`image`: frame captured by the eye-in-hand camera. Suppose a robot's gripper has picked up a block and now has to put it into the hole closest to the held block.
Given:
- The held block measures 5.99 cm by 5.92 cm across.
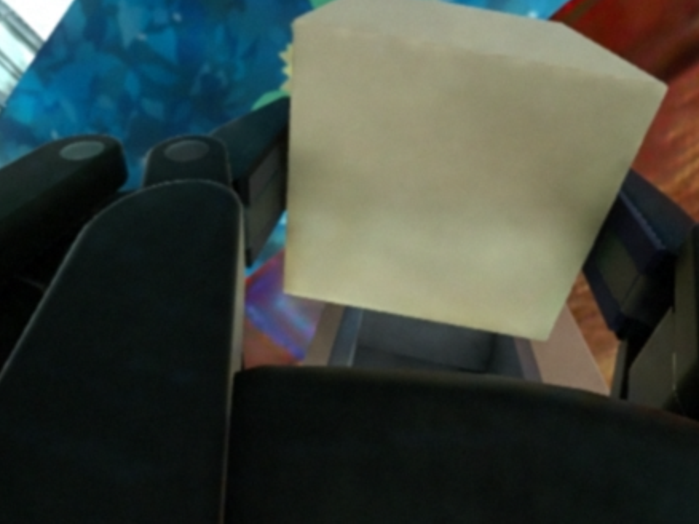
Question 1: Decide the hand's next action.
Swing the block's tail end 10.6 deg further from the camera, pivoting on its leading end. Shift the block 15 mm to the right and 20 mm further from the camera. Then push it straight in.

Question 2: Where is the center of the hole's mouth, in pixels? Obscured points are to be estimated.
[438, 345]

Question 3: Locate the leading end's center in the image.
[419, 233]

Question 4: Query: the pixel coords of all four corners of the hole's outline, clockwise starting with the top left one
[369, 278], [505, 307], [543, 446], [338, 401]

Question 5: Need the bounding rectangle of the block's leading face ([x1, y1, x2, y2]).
[282, 164, 546, 343]

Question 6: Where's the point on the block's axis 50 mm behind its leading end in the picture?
[457, 66]

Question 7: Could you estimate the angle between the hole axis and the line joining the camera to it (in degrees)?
49.0 deg

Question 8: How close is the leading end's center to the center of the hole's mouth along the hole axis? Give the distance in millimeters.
52 mm

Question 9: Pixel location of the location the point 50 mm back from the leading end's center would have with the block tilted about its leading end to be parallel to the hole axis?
[458, 60]

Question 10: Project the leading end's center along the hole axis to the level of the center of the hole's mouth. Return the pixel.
[387, 374]
